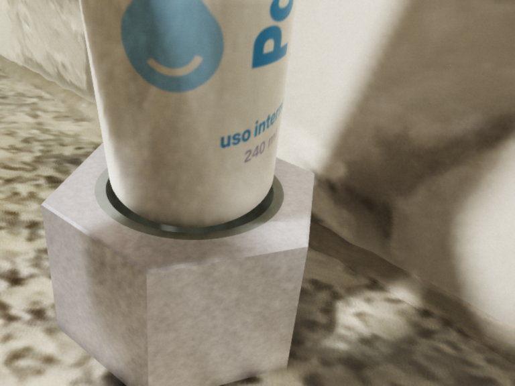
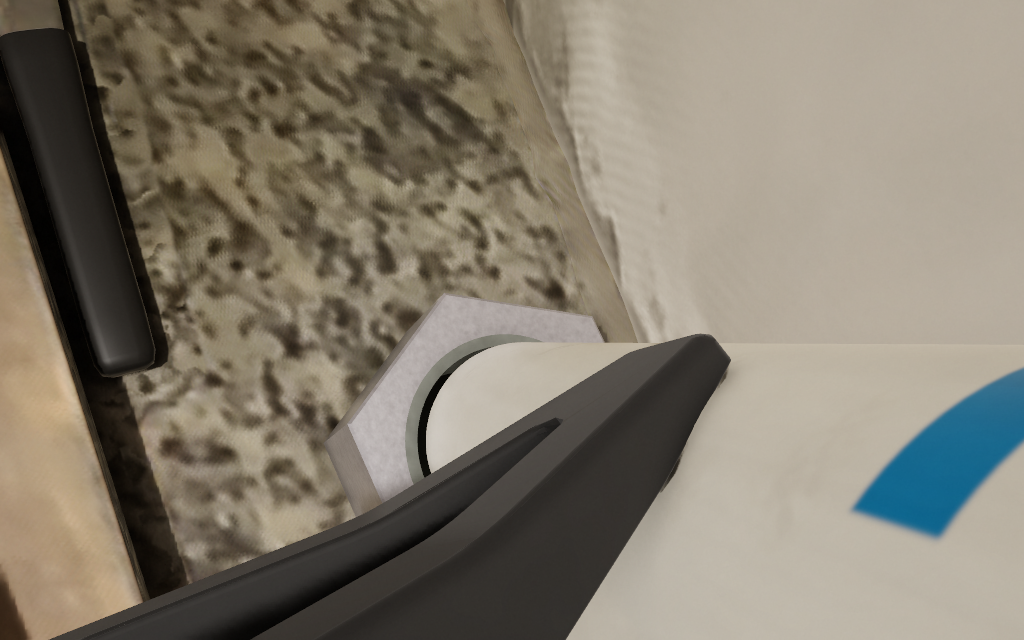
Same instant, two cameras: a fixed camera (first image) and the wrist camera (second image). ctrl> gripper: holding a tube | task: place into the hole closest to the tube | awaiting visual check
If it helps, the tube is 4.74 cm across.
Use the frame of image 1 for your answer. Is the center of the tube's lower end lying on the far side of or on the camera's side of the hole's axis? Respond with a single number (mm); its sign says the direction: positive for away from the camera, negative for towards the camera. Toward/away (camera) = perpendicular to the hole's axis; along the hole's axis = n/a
0
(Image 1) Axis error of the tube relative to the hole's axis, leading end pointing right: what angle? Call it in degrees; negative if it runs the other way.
+2
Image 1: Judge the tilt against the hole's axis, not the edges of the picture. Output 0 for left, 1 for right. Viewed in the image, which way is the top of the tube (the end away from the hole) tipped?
0
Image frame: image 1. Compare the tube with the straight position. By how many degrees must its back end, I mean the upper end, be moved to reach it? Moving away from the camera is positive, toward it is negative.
+14°
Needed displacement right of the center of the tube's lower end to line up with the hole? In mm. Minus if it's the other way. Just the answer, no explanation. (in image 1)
0
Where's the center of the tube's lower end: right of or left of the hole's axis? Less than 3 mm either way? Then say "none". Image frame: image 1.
none
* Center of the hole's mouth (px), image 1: (191, 185)
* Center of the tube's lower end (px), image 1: (193, 166)
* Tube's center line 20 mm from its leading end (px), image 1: (192, 110)
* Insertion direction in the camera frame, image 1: [-0.09, 0.86, 0.50]
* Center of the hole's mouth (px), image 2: (513, 441)
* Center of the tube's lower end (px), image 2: (522, 438)
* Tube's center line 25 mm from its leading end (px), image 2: (547, 451)
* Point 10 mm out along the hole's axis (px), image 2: (526, 436)
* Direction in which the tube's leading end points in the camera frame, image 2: [-0.20, 0.02, 0.98]
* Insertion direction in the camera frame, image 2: [-0.33, 0.24, 0.91]
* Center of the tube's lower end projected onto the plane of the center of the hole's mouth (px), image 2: (513, 441)
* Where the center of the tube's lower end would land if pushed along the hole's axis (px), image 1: (192, 186)
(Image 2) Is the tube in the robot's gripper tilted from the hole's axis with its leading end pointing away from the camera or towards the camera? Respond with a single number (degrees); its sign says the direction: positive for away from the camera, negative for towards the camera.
+11
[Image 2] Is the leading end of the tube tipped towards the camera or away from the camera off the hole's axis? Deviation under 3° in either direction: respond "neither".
Away
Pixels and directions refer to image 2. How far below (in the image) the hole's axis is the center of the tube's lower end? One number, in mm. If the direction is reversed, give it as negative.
0
